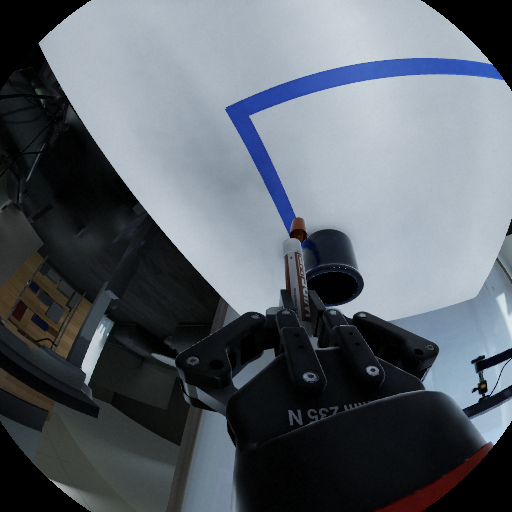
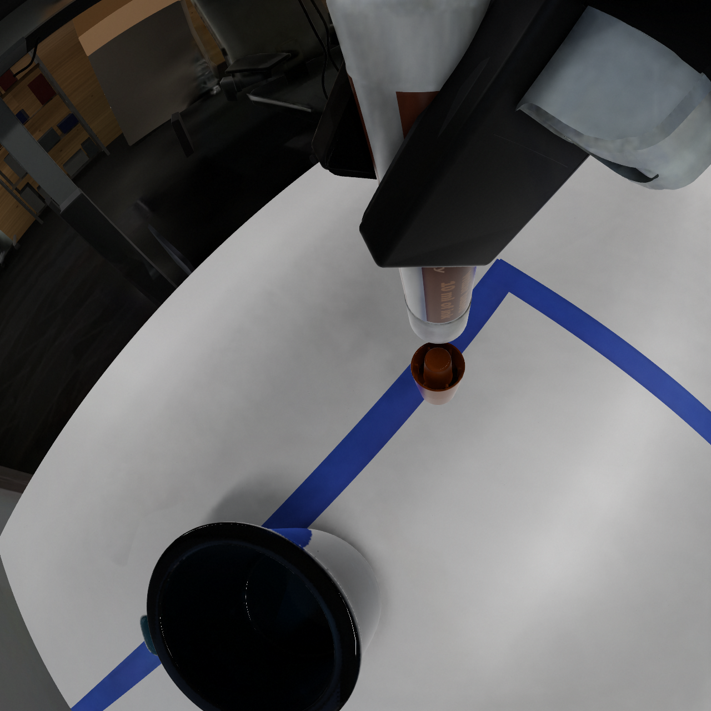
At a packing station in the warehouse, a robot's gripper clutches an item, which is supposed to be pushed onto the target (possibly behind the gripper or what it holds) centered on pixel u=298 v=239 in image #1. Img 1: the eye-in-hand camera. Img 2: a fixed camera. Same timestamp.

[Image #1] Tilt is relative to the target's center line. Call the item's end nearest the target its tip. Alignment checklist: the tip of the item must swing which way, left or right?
right

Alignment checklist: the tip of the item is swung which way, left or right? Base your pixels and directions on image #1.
left

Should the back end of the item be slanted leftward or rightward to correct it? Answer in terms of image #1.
It should be slanted leftward.

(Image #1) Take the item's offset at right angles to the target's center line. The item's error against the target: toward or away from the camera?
Toward

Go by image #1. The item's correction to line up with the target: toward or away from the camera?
Away

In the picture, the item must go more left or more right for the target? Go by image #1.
More right

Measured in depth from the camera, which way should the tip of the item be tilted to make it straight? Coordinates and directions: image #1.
Away from the camera

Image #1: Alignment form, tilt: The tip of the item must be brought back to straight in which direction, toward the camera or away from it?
The tip must be brought back 4.6° away from the camera.
